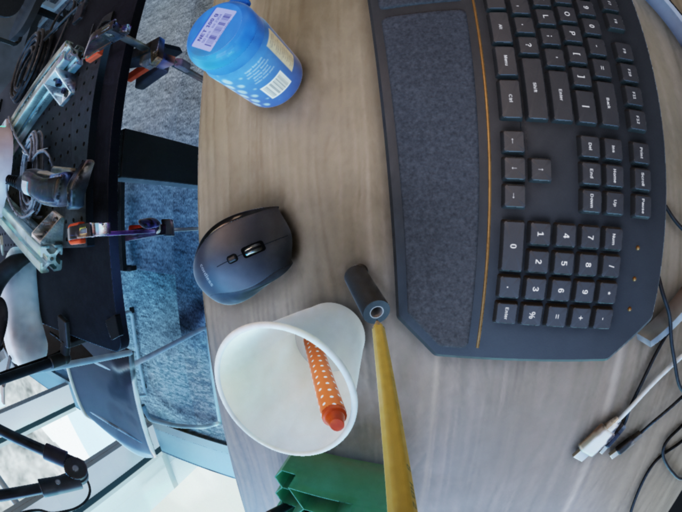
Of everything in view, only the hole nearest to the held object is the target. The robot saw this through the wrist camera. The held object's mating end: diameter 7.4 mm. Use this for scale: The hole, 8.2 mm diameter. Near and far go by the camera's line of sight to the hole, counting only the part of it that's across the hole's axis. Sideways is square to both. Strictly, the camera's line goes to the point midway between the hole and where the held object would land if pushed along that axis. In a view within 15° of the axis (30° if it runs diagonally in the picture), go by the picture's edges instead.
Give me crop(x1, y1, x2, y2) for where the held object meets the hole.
crop(340, 280, 440, 380)
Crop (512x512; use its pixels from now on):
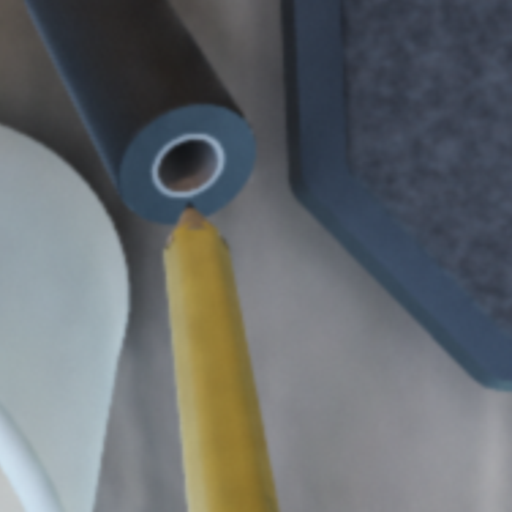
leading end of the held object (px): (189, 204)
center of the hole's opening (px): (188, 165)
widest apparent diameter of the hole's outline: 64 px
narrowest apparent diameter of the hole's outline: 49 px
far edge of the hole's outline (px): (200, 187)
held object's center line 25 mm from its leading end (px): (201, 283)
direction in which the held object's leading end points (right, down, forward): [0.05, -0.16, 0.99]
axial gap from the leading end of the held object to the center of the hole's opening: 8 mm
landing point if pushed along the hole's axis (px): (169, 168)
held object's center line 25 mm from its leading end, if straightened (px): (259, 331)
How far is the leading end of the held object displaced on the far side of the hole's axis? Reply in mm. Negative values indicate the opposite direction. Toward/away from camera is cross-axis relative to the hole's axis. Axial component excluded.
-1
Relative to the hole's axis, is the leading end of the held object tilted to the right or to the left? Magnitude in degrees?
7° right
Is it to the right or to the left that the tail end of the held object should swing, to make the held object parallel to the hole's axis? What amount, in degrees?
7° right
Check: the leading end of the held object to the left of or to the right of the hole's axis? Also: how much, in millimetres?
2 mm left
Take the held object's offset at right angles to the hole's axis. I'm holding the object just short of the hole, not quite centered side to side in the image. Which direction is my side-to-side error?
Leftward.
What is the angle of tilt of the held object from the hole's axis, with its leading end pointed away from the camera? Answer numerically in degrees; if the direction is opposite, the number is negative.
+22
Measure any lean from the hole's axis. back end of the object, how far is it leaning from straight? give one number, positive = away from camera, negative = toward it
-22°
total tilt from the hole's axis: 23°
